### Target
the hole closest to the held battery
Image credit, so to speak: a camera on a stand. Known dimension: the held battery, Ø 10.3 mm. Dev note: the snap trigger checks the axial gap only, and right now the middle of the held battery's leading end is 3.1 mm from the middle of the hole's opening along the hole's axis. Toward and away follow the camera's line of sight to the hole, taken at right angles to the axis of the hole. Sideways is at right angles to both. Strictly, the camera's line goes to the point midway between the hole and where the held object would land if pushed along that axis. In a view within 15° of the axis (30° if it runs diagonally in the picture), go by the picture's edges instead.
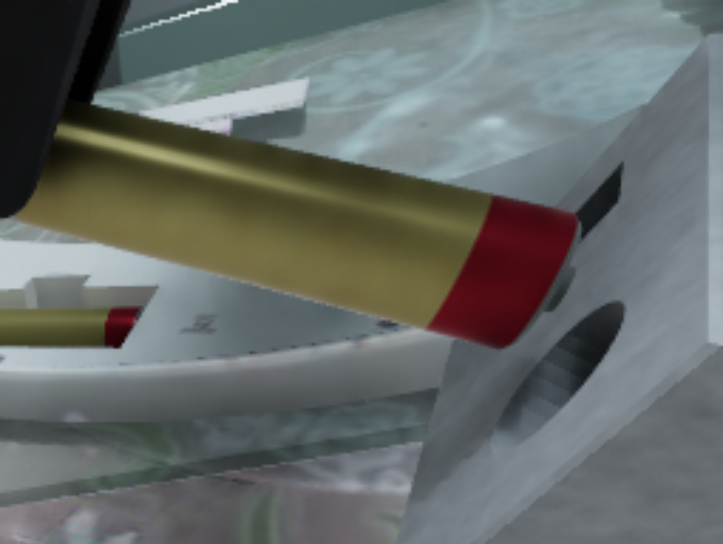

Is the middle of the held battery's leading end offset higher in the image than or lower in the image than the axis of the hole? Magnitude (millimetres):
higher, 5.5 mm

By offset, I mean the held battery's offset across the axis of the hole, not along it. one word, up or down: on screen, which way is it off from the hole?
up

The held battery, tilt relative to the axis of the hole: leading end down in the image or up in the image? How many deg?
up, 11.2 degrees

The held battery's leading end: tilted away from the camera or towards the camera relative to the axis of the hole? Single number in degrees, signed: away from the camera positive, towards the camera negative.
-3.4

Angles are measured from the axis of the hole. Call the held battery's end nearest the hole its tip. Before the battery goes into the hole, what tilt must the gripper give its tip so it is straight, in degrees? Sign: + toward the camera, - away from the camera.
-3.4°

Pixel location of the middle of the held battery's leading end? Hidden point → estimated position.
(562, 290)

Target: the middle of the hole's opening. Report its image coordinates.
(553, 379)

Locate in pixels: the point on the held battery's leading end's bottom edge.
(527, 351)

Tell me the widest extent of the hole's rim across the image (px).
197 px

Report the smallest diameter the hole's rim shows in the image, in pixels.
48 px

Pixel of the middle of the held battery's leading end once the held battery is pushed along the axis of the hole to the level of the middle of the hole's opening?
(600, 308)

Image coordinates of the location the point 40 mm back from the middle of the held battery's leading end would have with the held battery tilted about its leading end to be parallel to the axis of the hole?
(104, 67)

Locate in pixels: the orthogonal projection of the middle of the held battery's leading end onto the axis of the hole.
(516, 361)
